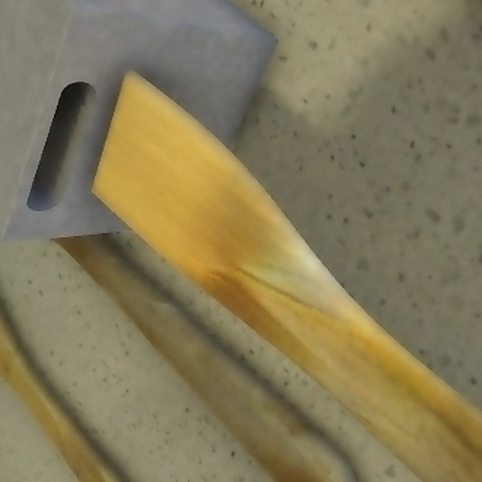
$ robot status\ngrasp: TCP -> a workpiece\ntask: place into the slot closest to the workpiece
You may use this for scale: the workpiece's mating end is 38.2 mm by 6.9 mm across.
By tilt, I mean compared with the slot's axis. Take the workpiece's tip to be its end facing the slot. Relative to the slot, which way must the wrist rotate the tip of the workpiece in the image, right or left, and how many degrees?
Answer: Right, 5.1 degrees

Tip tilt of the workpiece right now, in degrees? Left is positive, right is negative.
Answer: +5.1°

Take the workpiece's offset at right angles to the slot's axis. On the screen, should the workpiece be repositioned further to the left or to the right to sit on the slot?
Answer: It should be repositioned further to the left.

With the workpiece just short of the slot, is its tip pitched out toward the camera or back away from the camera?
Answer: Back away from the camera

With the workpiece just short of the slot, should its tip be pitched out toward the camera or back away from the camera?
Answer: Out toward the camera

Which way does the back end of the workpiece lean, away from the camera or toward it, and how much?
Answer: Toward the camera, 1.8 degrees.
